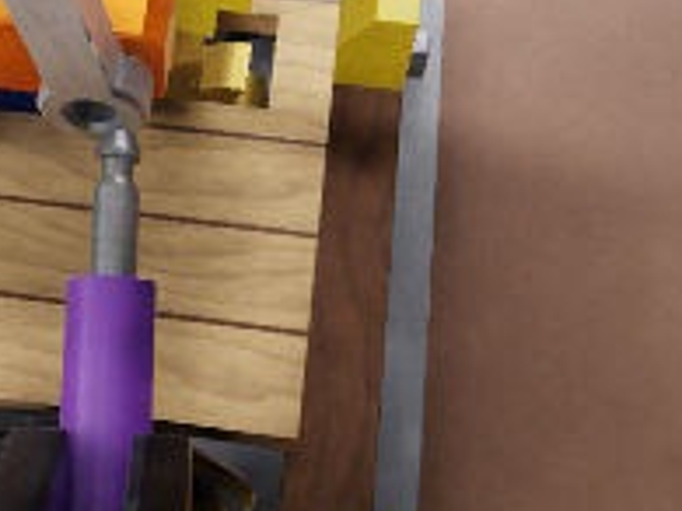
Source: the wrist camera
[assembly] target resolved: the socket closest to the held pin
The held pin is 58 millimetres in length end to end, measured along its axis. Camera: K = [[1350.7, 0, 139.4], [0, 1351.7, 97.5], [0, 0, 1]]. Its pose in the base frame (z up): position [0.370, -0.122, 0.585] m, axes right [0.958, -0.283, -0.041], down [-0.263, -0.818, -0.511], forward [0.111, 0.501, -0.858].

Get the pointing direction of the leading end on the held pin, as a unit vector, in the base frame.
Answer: [0.32, 0.92, 0.21]
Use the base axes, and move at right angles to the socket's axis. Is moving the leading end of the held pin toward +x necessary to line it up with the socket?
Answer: no
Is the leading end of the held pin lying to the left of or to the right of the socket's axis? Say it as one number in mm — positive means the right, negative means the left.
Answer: 4.1
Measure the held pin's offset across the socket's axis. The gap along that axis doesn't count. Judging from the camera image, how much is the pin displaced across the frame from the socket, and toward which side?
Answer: 4.1 mm toward the right
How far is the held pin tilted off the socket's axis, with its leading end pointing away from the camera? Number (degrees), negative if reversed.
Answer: -11
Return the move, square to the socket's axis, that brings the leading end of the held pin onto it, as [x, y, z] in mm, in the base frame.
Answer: [-3.7, 1.7, 0.1]
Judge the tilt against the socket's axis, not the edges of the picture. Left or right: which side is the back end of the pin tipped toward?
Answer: Right
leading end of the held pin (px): [119, 133]
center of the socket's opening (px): [91, 115]
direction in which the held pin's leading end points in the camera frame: [0.04, -0.95, 0.31]
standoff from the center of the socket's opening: 2.1 mm
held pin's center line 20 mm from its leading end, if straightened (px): [93, 274]
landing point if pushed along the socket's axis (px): [121, 119]
